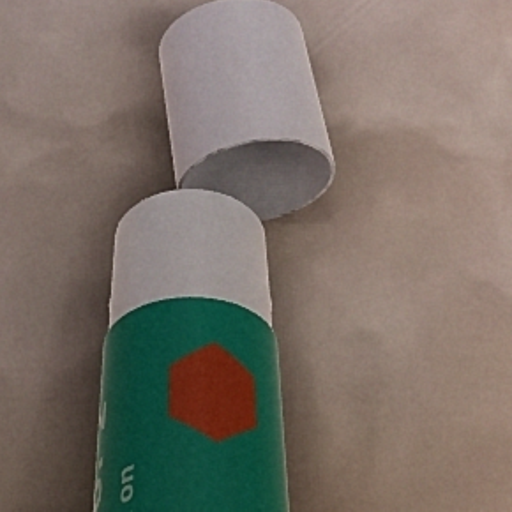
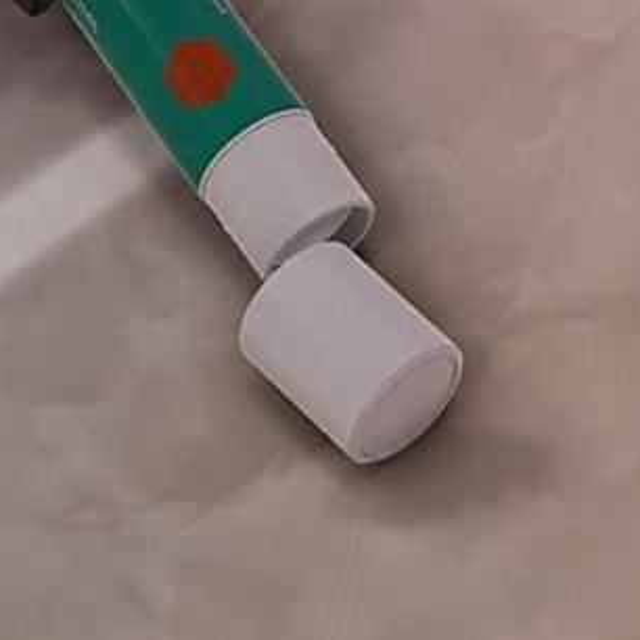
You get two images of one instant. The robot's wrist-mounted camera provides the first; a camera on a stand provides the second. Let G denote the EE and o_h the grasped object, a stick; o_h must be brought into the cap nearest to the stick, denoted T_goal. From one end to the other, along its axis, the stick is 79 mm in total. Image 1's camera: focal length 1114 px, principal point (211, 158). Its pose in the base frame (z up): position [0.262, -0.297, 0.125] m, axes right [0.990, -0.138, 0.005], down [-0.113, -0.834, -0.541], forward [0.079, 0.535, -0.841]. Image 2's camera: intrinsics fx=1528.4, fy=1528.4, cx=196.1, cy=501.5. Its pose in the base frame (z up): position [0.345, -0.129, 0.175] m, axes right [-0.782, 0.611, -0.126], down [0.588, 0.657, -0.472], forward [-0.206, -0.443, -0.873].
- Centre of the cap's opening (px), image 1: (256, 182)
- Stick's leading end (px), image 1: (190, 238)
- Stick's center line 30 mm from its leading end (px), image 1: (191, 466)
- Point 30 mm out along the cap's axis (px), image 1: (301, 420)
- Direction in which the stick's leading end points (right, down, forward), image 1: [-0.02, -0.71, 0.70]
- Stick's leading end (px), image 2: (321, 247)
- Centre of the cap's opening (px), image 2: (296, 302)
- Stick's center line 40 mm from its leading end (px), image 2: (167, 34)
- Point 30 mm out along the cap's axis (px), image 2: (159, 174)
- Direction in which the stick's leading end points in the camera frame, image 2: [0.53, 0.80, -0.28]
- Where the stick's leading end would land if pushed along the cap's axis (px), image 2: (348, 271)
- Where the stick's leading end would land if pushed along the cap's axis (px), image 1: (184, 197)
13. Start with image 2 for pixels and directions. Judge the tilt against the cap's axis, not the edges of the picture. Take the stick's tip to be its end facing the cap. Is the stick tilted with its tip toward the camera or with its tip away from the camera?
It's tilted 8° with its tip away from the camera.
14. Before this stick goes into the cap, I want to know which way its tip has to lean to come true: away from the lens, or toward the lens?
Toward the lens
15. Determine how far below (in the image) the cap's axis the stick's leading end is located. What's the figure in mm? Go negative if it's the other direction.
-7.6
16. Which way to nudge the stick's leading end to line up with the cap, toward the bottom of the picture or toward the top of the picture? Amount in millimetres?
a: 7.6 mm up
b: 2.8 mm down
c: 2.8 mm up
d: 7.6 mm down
d
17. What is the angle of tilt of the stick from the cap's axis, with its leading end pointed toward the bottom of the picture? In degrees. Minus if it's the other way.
11
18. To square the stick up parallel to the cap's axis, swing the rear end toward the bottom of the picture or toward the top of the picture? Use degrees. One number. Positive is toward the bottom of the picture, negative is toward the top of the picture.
11
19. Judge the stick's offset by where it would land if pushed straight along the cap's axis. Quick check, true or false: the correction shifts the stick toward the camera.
True
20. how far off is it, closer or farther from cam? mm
farther, 4.9 mm
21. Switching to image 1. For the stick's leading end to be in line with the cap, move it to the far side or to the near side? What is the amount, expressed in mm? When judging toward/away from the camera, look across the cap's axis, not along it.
Near side, 0.6 mm
